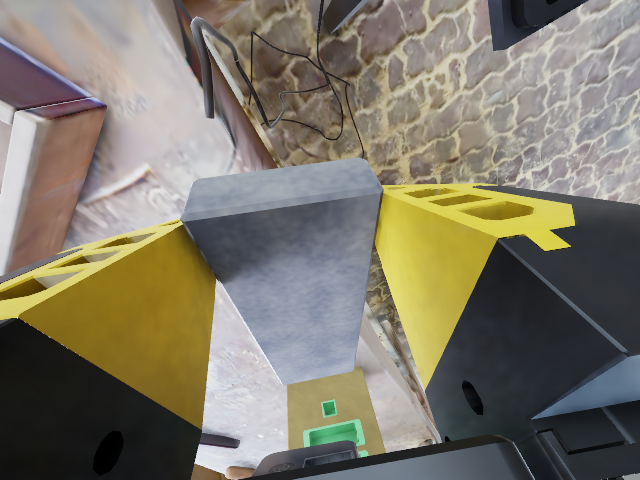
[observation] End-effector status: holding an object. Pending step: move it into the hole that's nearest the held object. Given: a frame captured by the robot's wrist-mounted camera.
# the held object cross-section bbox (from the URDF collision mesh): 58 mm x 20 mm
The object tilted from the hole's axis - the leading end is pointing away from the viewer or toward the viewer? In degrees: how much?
away, 13°
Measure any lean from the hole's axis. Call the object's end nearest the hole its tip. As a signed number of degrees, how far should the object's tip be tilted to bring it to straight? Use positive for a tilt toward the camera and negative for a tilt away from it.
+13°
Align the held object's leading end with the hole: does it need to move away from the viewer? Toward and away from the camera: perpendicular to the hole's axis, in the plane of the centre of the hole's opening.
yes
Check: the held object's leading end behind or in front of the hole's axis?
in front
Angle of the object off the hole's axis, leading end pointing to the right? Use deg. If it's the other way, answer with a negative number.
-1
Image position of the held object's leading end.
(316, 365)
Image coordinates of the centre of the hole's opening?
(333, 437)
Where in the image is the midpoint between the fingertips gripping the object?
(290, 214)
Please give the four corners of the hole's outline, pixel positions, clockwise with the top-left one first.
(308, 432), (354, 422), (359, 442), (310, 453)
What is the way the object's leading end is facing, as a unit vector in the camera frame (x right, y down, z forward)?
[0.05, 0.68, 0.73]
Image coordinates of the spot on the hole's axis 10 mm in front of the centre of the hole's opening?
(332, 434)
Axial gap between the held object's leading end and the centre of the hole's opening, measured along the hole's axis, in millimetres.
Unclear at this size: roughly 147 to 187 mm. A closer look would settle it.
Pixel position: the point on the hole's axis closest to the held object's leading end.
(314, 357)
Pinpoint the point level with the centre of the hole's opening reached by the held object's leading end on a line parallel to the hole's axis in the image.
(335, 444)
